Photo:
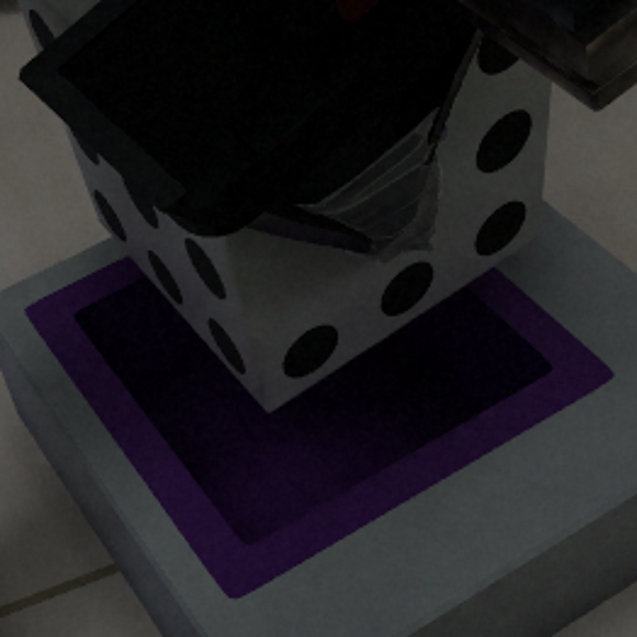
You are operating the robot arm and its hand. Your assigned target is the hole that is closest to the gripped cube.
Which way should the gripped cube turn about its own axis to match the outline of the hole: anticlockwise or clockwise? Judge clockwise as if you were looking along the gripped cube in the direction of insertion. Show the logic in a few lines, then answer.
Across its leading end, its midline runs from [177, 313] to [435, 151]
Matched to the hole, that would run from [174, 310] to [437, 153]
So it's rolled about 2° anticlockwise
=> Clockwise
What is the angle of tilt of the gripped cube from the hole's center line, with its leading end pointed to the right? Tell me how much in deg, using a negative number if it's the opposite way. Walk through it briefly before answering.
Leading end at [309, 230]
10 mm back along its center line: [302, 190]
If it were straight, that would be at [306, 187]
The difference has a component of 3.9 px to the left
At about 5.87 px/mm, that's 3.9 / 5.87 = 0.7 mm
Its tail end leans asin(0.7 / 10) = 4° that way, so its leading end points to the right
=> 4
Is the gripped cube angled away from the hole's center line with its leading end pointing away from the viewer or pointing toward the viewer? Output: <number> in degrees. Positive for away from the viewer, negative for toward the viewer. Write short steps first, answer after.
If it were straight, the gripped cube would be seen about 47° from end-on
It's seen about 43° from end-on
Its tail end leans 47 - 43 = 4° toward the viewer, so its leading end points away from the viewer
=> 4
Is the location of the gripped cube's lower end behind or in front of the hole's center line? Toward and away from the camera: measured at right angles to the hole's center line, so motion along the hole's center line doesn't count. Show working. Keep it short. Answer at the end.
Leading end at [309, 230], hole at [301, 340]
Gap along the axis ≈ 8.0 mm
Pushed straight in, it lands at [311, 262]
Its miss has a component of 76.7 px away from the viewer
Scale that way ≈ 4.08 px/mm
Offset = 76.7 / 4.08 = 18.8 mm
=> Behind
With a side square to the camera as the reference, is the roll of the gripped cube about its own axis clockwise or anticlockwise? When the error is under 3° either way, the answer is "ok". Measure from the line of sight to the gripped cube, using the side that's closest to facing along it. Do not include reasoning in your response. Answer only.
Anticlockwise
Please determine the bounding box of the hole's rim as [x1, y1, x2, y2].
[70, 176, 557, 548]
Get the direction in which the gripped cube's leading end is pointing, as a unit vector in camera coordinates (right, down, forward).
[0.18, 0.54, 0.82]
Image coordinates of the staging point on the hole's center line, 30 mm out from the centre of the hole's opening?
[292, 210]
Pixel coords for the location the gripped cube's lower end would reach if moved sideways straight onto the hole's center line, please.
[299, 308]
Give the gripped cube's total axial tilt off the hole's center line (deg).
6°
